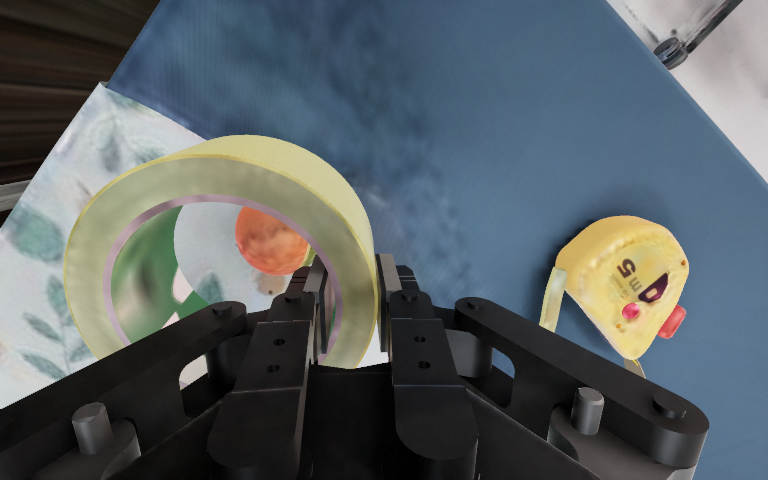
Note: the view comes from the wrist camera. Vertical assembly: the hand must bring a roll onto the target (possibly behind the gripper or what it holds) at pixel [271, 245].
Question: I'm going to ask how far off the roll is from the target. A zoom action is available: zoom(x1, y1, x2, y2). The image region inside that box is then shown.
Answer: zoom(50, 30, 440, 420)
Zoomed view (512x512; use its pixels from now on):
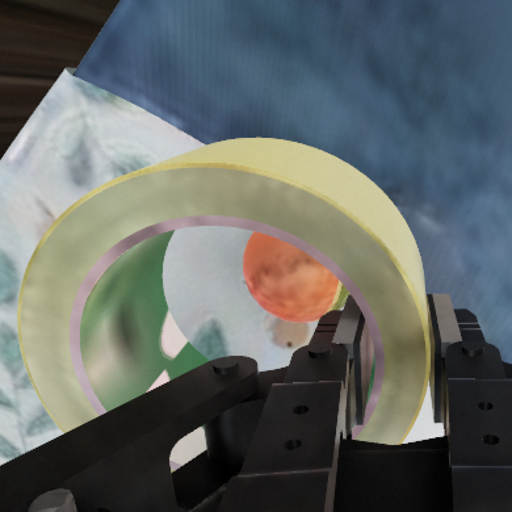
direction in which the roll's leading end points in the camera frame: [-0.06, -0.37, 0.93]
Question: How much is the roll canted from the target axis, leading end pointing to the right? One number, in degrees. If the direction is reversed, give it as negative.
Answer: -0.1
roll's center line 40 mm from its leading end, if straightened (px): (238, 340)
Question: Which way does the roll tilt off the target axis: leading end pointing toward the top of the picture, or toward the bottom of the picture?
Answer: up
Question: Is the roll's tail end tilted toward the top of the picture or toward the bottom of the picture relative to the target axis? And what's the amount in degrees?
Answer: down, 4.0°
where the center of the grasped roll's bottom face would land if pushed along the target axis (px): (287, 274)
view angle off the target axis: 22.0°
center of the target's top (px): (291, 283)
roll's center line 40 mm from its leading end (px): (240, 349)
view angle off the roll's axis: 26.9°
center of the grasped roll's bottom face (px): (274, 291)
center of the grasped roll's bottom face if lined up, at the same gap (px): (278, 301)
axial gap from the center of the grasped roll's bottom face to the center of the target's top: 19.9 mm
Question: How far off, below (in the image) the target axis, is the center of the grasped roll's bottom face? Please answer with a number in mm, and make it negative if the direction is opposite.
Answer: -3.4
